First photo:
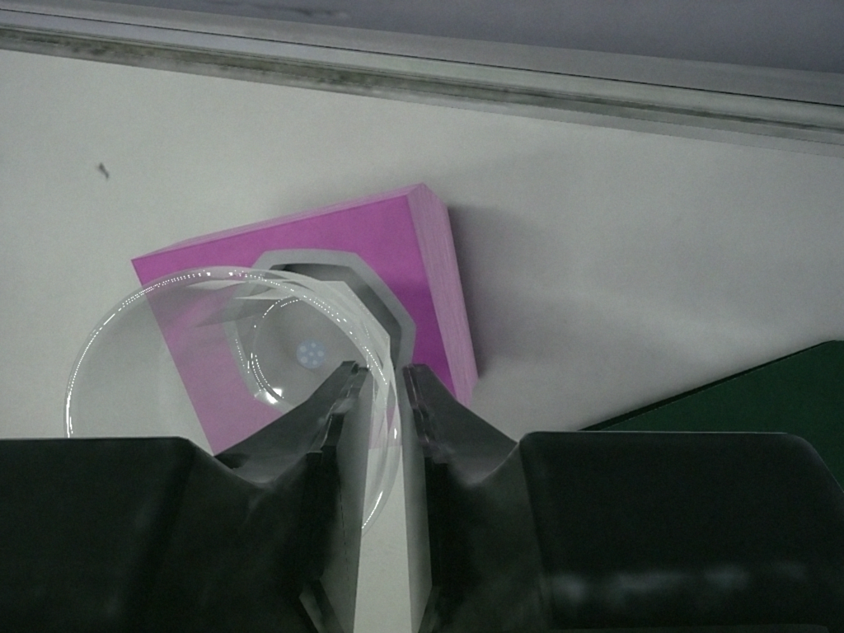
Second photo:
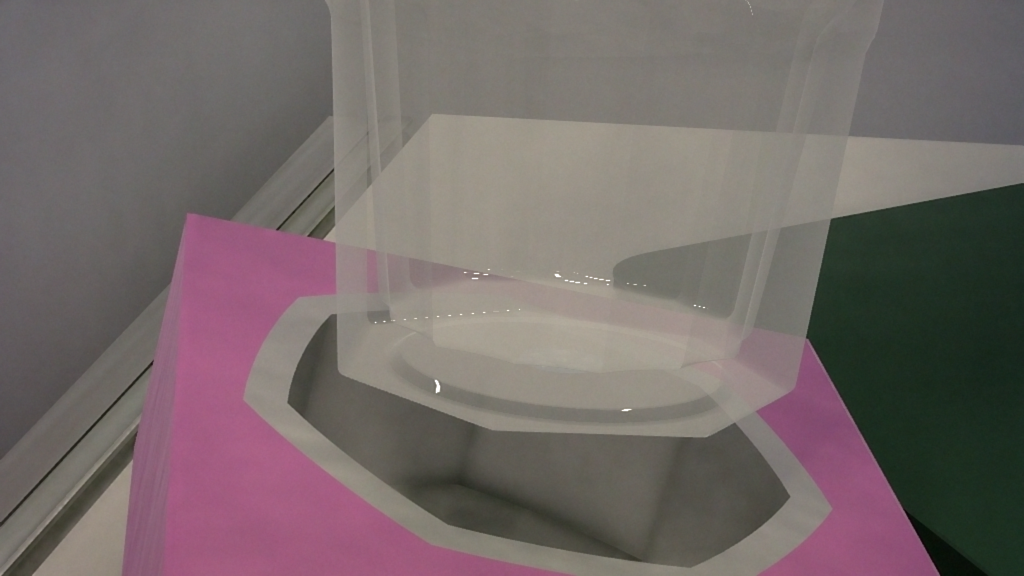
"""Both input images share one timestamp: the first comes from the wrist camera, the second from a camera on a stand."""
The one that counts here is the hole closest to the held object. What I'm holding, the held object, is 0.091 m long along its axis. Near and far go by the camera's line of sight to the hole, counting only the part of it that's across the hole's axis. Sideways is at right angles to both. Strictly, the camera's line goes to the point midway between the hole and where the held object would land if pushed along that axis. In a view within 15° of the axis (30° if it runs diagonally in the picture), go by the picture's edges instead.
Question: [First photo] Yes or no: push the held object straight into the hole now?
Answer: No. Swing the held object's rear end 13 degrees away from the viewer, pivoting on its leading end. Then guide it straight in.
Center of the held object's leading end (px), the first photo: [312, 353]
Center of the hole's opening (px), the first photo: [318, 342]
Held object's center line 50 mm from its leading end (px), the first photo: [277, 388]
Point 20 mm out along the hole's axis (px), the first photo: [301, 362]
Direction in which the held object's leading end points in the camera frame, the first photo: [0.01, -0.16, 0.99]
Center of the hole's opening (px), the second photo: [538, 422]
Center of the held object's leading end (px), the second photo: [560, 369]
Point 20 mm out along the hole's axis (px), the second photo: [575, 300]
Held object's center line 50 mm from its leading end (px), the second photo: [593, 22]
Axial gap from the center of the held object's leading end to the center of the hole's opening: 8.9 mm
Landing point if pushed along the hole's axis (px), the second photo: [544, 423]
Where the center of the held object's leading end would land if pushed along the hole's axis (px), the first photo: [319, 344]
